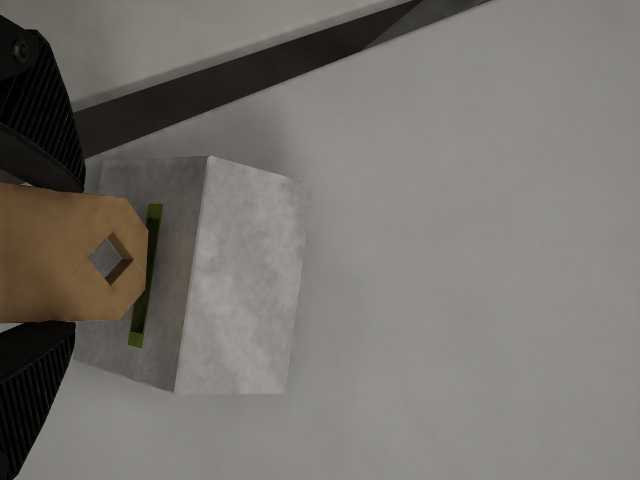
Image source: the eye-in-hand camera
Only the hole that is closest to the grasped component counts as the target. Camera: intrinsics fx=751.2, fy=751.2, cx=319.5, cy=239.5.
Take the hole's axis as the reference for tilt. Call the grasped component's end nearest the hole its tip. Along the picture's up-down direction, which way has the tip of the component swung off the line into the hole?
Upward
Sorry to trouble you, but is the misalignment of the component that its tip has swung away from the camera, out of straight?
Yes
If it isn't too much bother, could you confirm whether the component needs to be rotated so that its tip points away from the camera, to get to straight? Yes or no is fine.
No
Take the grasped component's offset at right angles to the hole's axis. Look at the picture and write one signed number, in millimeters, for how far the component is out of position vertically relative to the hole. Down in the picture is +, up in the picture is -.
-4.4 mm
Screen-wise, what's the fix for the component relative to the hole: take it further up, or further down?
Take it further down on the screen.
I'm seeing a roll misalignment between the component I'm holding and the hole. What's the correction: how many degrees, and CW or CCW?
3° CW
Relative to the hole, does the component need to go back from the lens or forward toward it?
Back from the lens, 4.5 mm.
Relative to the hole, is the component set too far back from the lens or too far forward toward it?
Too far forward toward the lens, 4.5 mm.
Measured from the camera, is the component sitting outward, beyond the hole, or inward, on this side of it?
Inward
